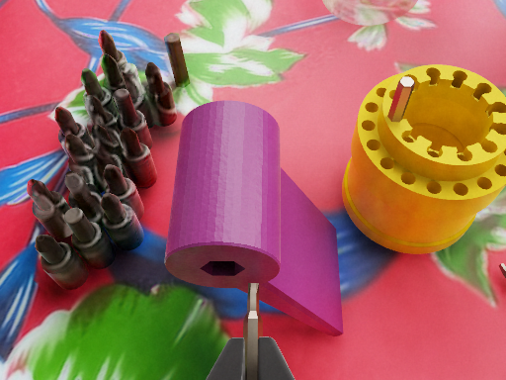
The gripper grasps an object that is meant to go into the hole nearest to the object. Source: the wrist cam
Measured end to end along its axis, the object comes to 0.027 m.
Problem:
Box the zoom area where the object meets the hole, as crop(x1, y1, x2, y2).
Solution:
crop(150, 200, 330, 380)
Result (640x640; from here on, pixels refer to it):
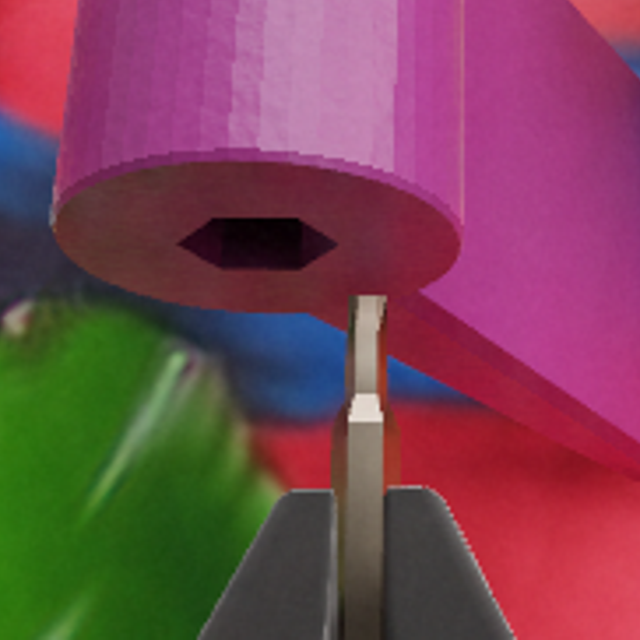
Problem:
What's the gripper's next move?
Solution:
Move the object 7.4 mm left and 7.3 mm towards the camera. Then push it straight in.
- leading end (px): (367, 296)
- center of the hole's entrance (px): (257, 244)
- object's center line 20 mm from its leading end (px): (363, 605)
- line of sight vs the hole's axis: 68 deg
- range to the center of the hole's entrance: 11.4 cm
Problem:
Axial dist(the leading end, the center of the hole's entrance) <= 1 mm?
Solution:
yes
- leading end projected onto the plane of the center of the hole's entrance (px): (367, 288)
